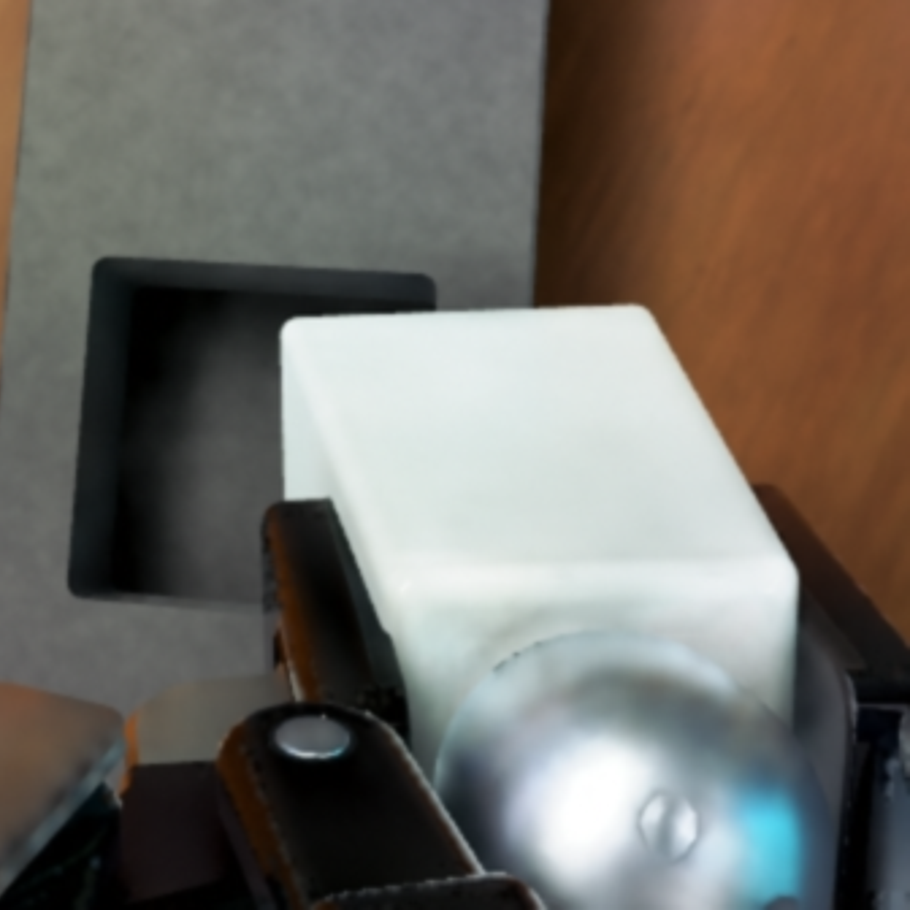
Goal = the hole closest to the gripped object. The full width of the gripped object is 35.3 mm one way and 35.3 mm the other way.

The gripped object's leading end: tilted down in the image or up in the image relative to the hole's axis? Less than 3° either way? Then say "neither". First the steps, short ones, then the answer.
Leading end at [463, 481]
50 mm back along its center line: [571, 717]
If it were straight, that would be at [459, 462]
The difference has a component of 255.3 px down in the image
At about 13.71 px/mm, that's 255.3 / 13.71 = 18.6 mm
Its tail end leans asin(18.6 / 50) = 22° that way, so its leading end points up in the image
Answer: up
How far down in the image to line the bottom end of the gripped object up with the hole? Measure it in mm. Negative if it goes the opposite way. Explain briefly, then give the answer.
Leading end at [463, 481], hole at [250, 437]
Gap along the axis ≈ 12.0 mm
Pushed straight in, it lands at [464, 484]
Its miss has a component of 48.5 px down in the image
Scale that way ≈ 9.53 px/mm
Offset = 48.5 / 9.53 = 5.1 mm
Answer: -5.1
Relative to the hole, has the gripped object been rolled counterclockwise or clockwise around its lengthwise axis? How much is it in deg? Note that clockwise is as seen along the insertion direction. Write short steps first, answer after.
Across its leading end, its midline runs from [283, 487] to [645, 475]
Matched to the hole, that would run from [283, 472] to [644, 489]
So it's rolled about 5° counterclockwise
Answer: counterclockwise, 5°
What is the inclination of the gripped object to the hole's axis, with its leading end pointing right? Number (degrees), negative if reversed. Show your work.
Leading end at [463, 481]
50 mm back along its center line: [571, 717]
If it were straight, that would be at [459, 462]
The difference has a component of 105.3 px right
At about 13.89 px/mm, that's 105.3 / 13.89 = 7.6 mm
Its tail end leans asin(7.6 / 50) = 9° that way, so its leading end points left
Answer: -9
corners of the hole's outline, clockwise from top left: [93, 255], [437, 274], [416, 630], [65, 597]
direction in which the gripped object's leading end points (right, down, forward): [0.05, -0.24, 0.97]
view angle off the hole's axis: 7°
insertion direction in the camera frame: [0.21, 0.13, 0.97]
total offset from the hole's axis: 22.8 mm
